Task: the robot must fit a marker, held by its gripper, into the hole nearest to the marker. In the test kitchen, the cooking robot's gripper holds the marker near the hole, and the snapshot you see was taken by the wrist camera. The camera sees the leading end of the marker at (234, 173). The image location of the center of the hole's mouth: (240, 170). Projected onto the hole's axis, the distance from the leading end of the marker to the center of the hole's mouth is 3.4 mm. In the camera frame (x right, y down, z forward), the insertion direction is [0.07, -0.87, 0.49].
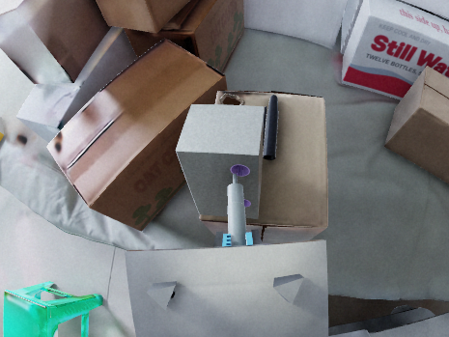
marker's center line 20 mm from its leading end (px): (236, 203)
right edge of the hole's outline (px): (248, 171)
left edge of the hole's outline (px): (231, 169)
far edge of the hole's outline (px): (239, 175)
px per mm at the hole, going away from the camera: 1.0
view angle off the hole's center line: 54°
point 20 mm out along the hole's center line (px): (236, 199)
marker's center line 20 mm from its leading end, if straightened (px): (230, 203)
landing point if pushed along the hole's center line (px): (235, 169)
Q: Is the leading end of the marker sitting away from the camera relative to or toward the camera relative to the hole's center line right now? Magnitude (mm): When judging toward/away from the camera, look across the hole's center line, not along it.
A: 0.7 mm toward
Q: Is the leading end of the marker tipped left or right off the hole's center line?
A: left
